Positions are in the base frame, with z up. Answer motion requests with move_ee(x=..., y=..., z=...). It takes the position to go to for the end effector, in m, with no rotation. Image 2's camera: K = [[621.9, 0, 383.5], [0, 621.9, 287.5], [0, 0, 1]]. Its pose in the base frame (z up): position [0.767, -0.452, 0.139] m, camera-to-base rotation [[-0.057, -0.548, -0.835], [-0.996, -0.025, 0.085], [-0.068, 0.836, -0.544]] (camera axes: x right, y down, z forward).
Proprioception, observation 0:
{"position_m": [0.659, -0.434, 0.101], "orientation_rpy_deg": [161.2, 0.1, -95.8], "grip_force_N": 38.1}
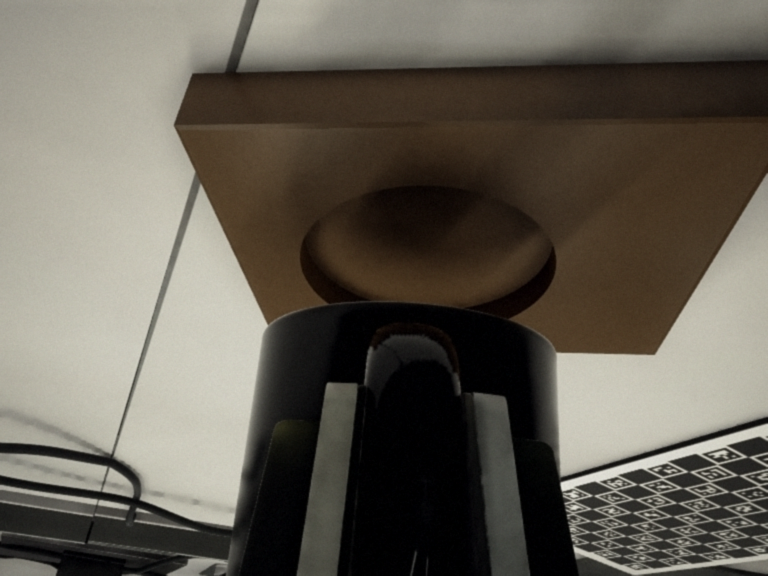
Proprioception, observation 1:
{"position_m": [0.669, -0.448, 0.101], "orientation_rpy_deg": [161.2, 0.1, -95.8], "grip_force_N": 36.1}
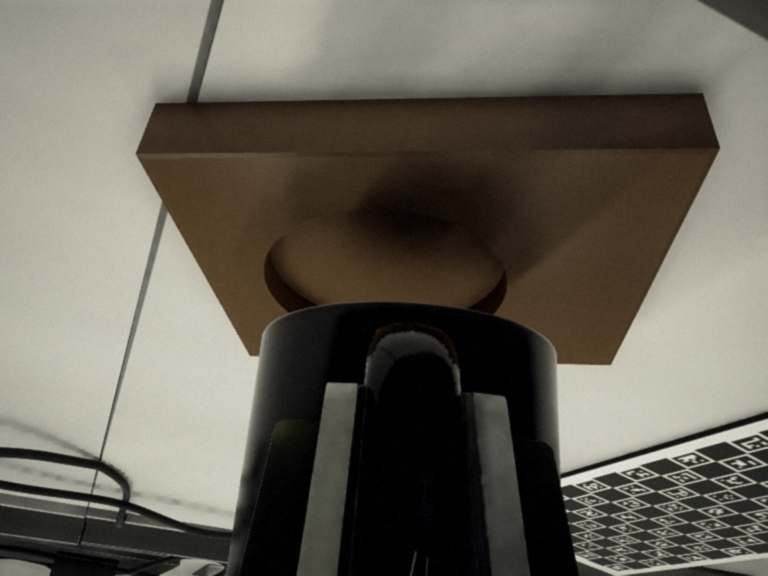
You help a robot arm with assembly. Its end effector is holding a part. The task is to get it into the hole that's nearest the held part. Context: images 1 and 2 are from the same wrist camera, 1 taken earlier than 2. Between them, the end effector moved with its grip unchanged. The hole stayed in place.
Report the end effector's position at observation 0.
[0.659, -0.434, 0.101]

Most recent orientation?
[161.2, 0.1, -95.8]
